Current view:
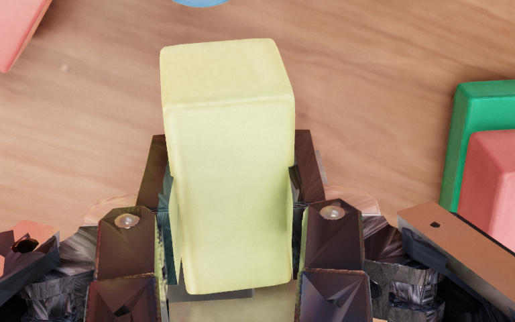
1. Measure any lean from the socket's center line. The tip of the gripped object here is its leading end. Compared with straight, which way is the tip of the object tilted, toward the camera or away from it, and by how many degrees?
Away from the camera, 7°
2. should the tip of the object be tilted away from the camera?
no
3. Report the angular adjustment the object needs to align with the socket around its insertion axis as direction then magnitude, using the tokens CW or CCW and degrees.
CW 5
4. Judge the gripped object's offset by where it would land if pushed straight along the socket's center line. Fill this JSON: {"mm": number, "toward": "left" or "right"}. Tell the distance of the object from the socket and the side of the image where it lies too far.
{"mm": 9.7, "toward": "right"}
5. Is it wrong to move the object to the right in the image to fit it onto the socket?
Yes
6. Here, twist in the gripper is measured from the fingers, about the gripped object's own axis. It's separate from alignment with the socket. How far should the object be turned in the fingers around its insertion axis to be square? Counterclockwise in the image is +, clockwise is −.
-6°
